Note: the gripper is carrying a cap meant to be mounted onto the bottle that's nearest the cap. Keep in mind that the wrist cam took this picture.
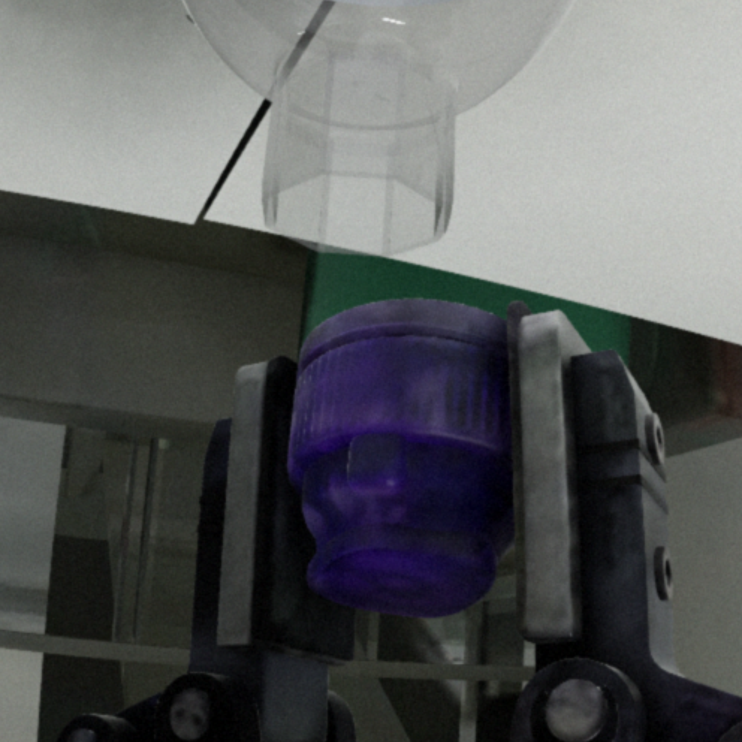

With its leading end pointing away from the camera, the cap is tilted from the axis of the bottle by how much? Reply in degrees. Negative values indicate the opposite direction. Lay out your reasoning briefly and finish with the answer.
If it were straight, the cap would be seen about 73° from end-on
It's seen about 59° from end-on
Its tail end leans 73 - 59 = 14° nearer to the camera, so its leading end points further from the camera
Final answer: +14

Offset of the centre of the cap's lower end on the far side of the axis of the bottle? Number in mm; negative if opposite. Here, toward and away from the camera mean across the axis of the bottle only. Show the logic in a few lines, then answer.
Leading end at [426, 372], bottle at [354, 217]
Gap along the axis ≈ 21.6 mm
Pushed straight on, it lands at [432, 218]
Its miss has a component of 2.8 px nearer to the camera
Scale that way ≈ 3.25 px/mm
Offset = 2.8 / 3.25 = 0.9 mm
Final answer: -0.9

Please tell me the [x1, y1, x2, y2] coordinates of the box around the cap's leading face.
[301, 297, 552, 432]

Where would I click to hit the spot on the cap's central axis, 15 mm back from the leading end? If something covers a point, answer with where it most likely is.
[417, 480]

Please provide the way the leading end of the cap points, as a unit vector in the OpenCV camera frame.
[0.11, -0.88, 0.46]
